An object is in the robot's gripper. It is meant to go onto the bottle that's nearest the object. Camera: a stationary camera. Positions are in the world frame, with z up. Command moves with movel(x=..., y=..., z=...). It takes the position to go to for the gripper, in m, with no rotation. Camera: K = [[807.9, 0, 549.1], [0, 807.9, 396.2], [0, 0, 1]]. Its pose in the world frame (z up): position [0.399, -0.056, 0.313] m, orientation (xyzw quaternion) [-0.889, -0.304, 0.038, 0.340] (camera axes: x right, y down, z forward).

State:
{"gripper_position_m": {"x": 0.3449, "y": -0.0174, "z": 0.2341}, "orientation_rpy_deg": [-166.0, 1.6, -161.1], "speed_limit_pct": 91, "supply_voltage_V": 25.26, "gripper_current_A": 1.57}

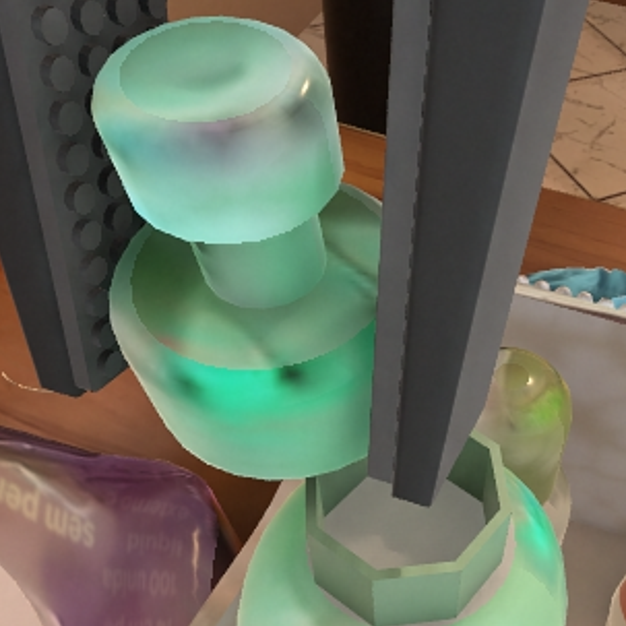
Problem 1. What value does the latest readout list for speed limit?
91%
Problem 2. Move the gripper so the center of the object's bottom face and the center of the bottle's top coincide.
movel(x=0.3625, y=-0.0166, z=0.2223)
